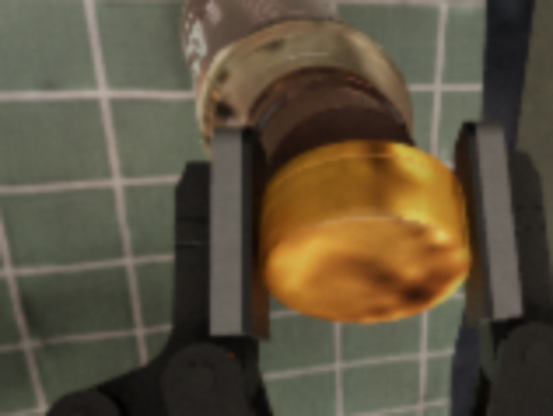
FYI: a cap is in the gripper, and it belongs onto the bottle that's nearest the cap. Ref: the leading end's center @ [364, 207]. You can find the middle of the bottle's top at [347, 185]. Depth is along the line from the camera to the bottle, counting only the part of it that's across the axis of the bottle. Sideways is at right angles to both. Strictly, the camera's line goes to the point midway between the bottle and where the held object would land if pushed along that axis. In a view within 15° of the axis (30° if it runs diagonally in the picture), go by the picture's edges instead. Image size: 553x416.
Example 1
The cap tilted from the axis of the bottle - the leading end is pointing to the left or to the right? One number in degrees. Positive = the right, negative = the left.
22
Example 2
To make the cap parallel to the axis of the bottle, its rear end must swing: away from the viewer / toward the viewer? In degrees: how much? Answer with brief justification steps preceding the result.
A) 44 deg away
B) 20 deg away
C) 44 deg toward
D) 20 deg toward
Leading end at [364, 207]
10 mm back along its center line: [366, 249]
If it were straight, that would be at [377, 229]
The difference has a component of 15.7 px away from the viewer
At about 4.55 px/mm, that's 15.7 / 4.55 = 3.5 mm
Its rear end leans asin(3.5 / 10) = 20° that way, so its leading end points toward the viewer
Answer: D
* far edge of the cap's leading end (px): [405, 254]
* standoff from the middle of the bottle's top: 12.7 mm
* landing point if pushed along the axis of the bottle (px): [350, 183]
